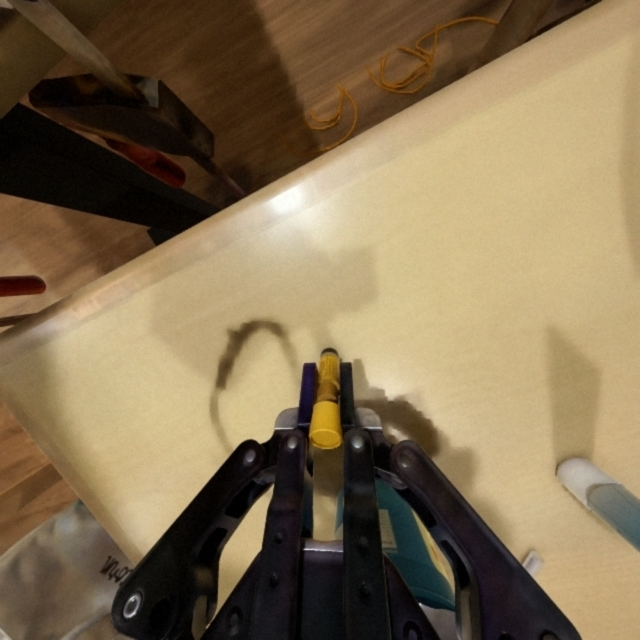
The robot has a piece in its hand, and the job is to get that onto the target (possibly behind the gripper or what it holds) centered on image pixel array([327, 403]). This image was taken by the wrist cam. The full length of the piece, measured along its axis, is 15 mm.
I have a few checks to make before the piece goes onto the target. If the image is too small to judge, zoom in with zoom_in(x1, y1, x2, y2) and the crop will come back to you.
zoom_in(280, 360, 380, 460)
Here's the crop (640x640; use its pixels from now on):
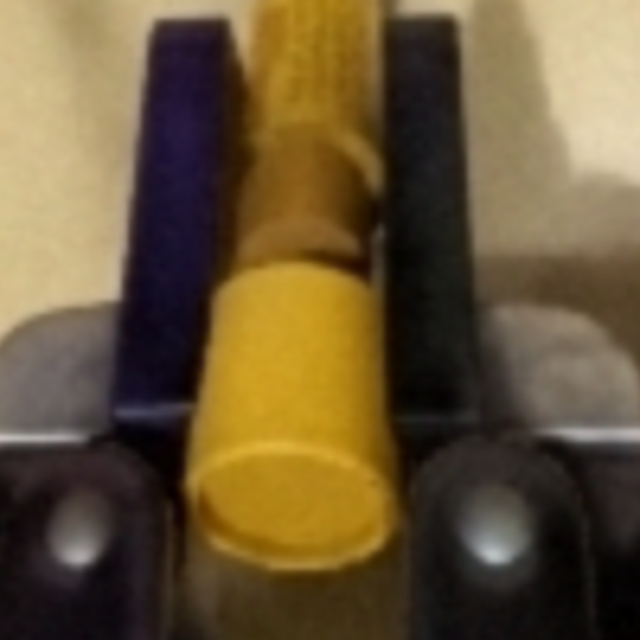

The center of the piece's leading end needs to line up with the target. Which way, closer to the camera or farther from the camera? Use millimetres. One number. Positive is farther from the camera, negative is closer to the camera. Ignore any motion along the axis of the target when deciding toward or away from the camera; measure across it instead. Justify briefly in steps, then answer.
Leading end at (300, 324), target at (301, 279)
Gap along the axis ≈ 3.5 mm
Pushed straight on, it lands at (302, 297)
Its miss has a component of 18.0 px farther from the camera
Scale that way ≈ 10.82 px/mm
Offset = 18.0 / 10.82 = 1.7 mm
Answer: -1.7

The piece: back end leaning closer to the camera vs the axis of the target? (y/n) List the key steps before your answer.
Leading end at (300, 324)
10 mm back along its center line: (294, 441)
If it were straight, that would be at (296, 409)
The difference has a component of 36.8 px farther from the camera
At about 11.81 px/mm, that's 36.8 / 11.81 = 3.1 mm
Its back end leans asin(3.1 / 10) = 18° that way, so its leading end points closer to the camera
Answer: no

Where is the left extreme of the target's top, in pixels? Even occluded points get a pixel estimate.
(230, 274)

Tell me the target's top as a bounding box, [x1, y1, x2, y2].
[230, 216, 372, 341]

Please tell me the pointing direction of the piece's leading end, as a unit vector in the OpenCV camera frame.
[0.07, -0.52, 0.85]

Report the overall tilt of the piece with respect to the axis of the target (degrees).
18 degrees
